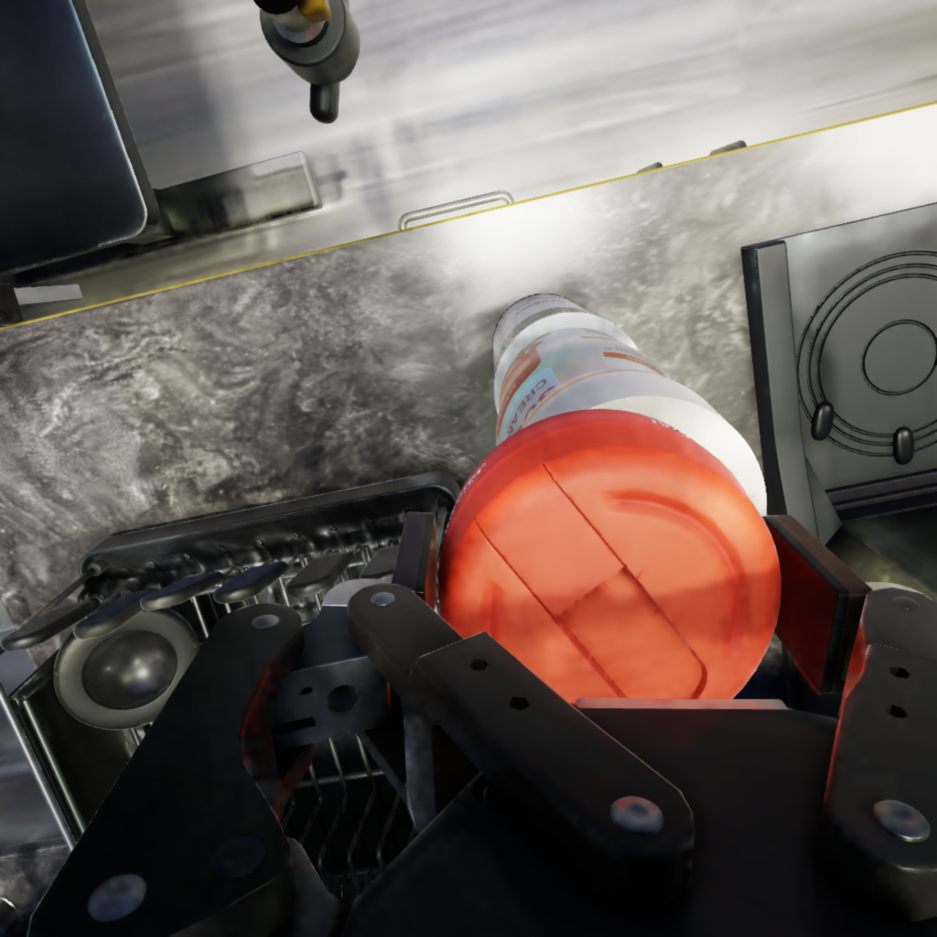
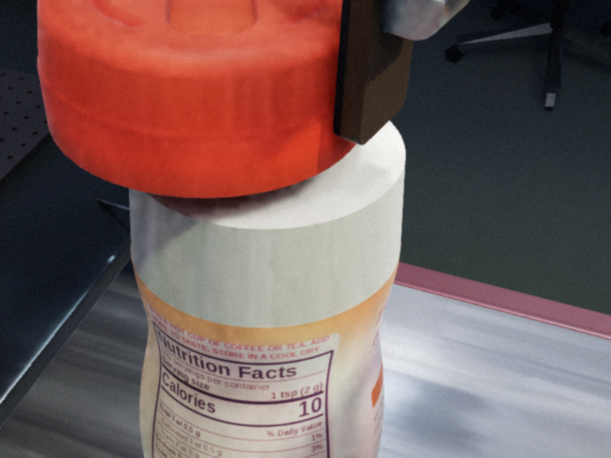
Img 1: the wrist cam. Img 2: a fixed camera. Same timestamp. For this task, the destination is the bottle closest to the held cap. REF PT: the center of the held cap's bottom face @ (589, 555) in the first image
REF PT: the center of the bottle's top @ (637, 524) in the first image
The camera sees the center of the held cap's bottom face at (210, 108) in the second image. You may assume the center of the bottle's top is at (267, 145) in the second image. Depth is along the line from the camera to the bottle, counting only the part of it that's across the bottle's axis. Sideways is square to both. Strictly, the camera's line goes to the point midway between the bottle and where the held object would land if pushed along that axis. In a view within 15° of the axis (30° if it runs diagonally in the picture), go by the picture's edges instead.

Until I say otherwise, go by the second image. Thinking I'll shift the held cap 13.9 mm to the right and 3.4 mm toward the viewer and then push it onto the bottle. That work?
Yes. It's already straight, so go ahead.
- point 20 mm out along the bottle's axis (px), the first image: (655, 557)
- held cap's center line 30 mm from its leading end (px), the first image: (612, 617)
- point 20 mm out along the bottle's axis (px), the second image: (269, 72)
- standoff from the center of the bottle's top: 8.1 mm
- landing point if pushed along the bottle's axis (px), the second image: (211, 137)
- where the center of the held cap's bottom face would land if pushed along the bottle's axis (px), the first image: (584, 542)

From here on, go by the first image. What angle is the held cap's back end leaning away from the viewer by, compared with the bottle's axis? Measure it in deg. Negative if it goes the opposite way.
1.2
